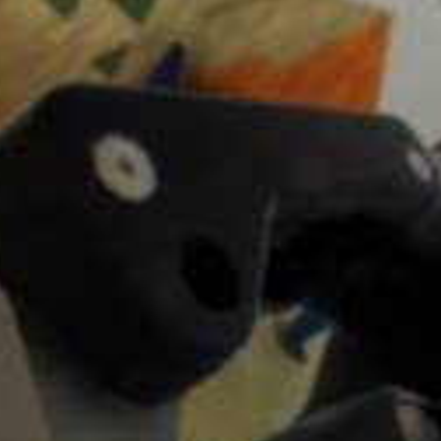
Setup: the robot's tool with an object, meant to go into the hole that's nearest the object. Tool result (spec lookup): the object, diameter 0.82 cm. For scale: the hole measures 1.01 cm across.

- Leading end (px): (285,343)
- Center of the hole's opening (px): (289,340)
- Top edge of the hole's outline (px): (274,318)
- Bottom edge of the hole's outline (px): (305,362)
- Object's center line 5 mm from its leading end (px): (305,325)
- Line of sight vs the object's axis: 70°
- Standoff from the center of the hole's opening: 1.5 mm
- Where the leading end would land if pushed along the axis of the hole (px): (279,348)
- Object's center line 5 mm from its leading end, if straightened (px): (305,326)
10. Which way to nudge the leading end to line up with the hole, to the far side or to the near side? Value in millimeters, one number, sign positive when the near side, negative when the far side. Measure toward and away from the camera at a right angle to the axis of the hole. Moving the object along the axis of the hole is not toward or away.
-6.0
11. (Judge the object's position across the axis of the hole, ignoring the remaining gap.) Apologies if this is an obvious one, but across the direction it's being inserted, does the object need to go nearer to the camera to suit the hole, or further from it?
further
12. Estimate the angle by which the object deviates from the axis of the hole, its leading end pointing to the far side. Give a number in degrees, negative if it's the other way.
-3
